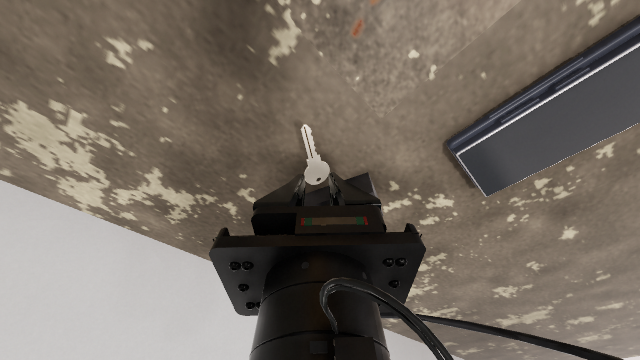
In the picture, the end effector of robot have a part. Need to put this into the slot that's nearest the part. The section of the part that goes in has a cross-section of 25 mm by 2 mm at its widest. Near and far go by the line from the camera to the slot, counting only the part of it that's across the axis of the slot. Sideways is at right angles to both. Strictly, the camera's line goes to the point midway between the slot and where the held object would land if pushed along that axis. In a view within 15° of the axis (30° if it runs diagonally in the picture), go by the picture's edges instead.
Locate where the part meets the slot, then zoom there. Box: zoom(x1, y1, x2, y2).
zoom(220, 120, 370, 270)
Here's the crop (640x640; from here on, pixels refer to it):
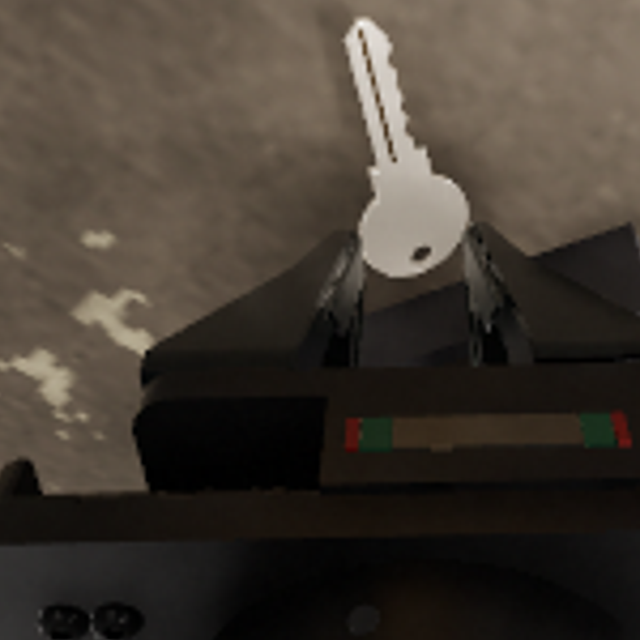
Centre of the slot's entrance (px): [447, 354]
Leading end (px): [425, 268]
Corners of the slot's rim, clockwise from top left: [393, 364], [502, 328], [503, 345], [392, 380]
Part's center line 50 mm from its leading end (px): [374, 75]
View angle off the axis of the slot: 49°
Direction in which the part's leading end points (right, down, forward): [0.19, 0.73, 0.66]
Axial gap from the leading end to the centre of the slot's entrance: 25.5 mm
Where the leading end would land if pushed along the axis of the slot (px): [470, 343]
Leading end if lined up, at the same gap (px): [400, 281]
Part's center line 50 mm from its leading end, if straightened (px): [314, 85]
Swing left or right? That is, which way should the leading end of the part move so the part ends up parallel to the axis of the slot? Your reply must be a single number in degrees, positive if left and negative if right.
-12
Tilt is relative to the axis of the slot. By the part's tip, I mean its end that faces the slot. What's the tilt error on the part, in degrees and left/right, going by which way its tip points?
12° left
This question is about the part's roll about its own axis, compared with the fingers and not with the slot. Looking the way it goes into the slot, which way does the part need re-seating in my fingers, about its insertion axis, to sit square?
Clockwise
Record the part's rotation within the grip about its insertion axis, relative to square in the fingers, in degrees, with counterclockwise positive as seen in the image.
+24°
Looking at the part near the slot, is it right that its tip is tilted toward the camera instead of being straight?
No
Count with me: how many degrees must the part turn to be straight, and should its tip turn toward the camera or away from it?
8 degrees, toward the camera.
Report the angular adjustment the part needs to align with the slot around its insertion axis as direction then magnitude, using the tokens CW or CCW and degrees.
CW 24
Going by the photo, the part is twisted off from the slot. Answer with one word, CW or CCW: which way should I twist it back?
CW
